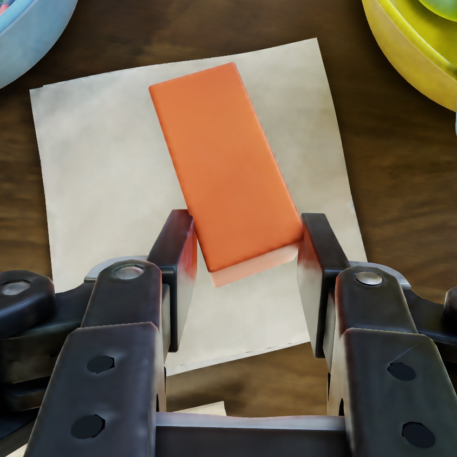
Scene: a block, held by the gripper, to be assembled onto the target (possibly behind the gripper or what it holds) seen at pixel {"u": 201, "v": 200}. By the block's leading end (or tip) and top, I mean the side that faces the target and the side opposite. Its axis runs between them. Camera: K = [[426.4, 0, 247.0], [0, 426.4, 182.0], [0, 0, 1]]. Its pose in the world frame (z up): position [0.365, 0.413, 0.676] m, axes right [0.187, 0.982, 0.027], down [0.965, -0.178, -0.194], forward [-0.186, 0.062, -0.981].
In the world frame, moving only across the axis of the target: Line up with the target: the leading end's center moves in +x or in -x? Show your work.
Move right ≈ -10.1 mm, along [0.19, 0.98, 0.00]
Move down in the image ≈ -0.7 mm, along [0.98, -0.19, 0.00]
x: -10.1 × 0.19 + -0.7 × 0.98 = -2.6 mm
So: -x
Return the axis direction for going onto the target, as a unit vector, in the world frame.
[0.00, 0.00, -1.00]
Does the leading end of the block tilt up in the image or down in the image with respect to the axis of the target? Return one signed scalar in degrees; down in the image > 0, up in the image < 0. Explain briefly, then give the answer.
Leading end at (225, 193)
30 mm back along its center line: (222, 158)
If it were straight, that would be at (223, 175)
The difference has a component of 17.7 px up in the image
At about 3.41 px/mm, that's 17.7 / 3.41 = 5.2 mm
Its top leans asin(5.2 / 30) = 10° that way, so its leading end points down in the image
So: 10
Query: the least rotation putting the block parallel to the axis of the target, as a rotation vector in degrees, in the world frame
[1, 10, 0]
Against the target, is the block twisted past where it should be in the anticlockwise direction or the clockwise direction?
anticlockwise
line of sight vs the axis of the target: 10 deg
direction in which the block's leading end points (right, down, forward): [-0.02, 0.36, 0.93]
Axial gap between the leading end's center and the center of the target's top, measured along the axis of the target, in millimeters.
Hard to tell from nearly end-on: about 15 to 33 mm. A side view would help.
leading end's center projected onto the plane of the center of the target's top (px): (227, 202)
